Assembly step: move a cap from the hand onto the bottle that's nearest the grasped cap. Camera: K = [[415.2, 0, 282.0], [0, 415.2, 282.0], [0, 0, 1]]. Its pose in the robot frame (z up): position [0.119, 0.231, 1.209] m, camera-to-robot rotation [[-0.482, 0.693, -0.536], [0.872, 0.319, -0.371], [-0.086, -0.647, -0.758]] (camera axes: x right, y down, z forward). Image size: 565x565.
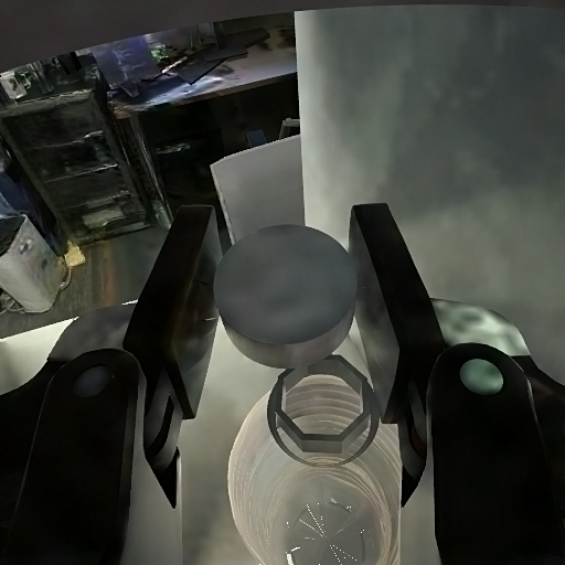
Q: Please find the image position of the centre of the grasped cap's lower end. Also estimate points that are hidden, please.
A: [287, 307]
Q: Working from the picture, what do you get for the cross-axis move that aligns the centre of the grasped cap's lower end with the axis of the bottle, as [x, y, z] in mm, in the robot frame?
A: [6.7, 10.8, 0.0]
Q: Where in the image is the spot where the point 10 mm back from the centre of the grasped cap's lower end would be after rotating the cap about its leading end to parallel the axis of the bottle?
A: [283, 275]
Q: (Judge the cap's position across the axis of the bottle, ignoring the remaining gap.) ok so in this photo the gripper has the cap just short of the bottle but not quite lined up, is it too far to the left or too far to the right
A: too far to the left
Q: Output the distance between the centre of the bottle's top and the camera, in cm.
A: 9.9 cm
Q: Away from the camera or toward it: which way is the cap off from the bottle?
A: away
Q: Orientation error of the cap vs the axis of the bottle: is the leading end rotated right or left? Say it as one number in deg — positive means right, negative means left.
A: -1
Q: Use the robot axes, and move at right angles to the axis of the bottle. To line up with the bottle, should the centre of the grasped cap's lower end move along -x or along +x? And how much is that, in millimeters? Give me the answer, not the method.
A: +x, 6.7 mm
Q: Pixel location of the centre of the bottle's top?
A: [321, 394]
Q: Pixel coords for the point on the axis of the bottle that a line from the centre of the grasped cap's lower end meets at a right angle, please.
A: [320, 350]
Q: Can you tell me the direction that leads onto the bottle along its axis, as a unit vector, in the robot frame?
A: [0.00, 0.00, -1.00]
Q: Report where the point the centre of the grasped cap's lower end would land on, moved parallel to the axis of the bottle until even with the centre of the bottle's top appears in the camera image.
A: [293, 353]
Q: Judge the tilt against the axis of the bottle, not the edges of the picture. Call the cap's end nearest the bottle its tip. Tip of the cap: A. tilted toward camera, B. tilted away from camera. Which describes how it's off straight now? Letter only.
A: B
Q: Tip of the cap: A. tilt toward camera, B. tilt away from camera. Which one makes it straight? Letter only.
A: A
